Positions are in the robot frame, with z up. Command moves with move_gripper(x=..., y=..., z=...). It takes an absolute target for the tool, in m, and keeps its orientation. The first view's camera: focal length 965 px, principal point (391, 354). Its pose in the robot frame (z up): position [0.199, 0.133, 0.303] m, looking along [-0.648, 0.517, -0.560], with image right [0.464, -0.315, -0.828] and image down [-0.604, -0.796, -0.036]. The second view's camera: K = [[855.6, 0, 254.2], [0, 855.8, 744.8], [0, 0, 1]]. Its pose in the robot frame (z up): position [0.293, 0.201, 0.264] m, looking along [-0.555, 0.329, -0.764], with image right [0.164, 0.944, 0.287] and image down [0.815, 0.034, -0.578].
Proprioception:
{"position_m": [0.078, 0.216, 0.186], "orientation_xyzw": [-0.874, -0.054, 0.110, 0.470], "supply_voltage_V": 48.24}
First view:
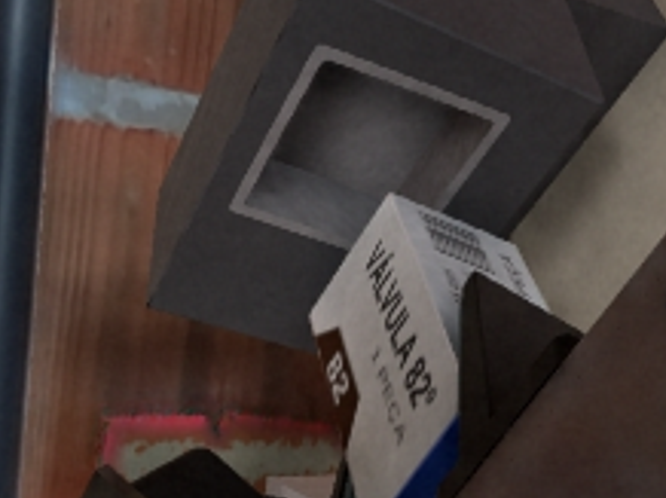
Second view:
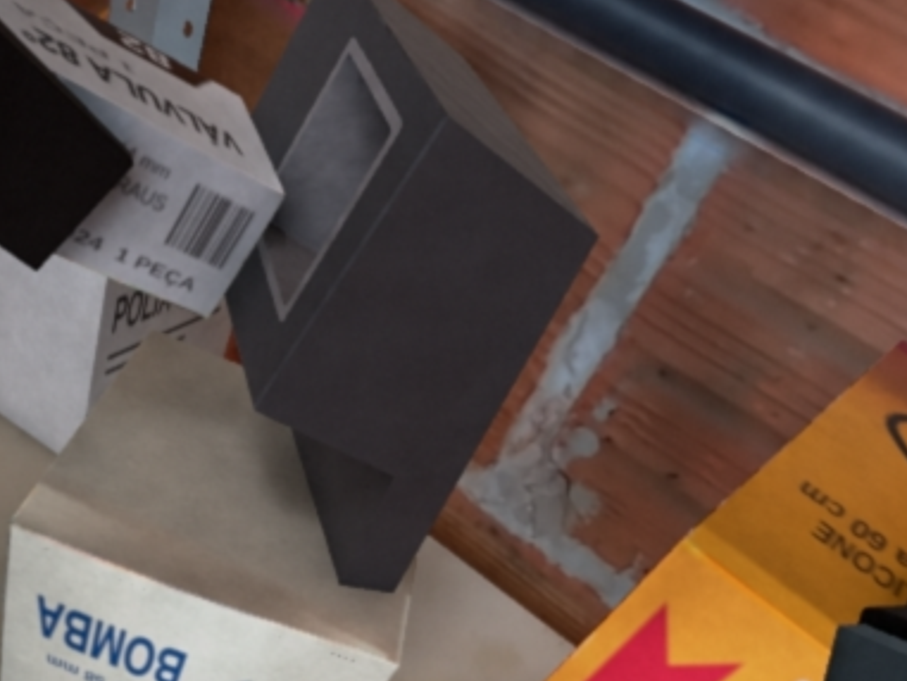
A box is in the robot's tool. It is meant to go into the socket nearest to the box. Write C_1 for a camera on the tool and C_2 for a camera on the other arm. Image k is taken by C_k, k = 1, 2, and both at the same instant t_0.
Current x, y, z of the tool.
[0.078, 0.216, 0.186]
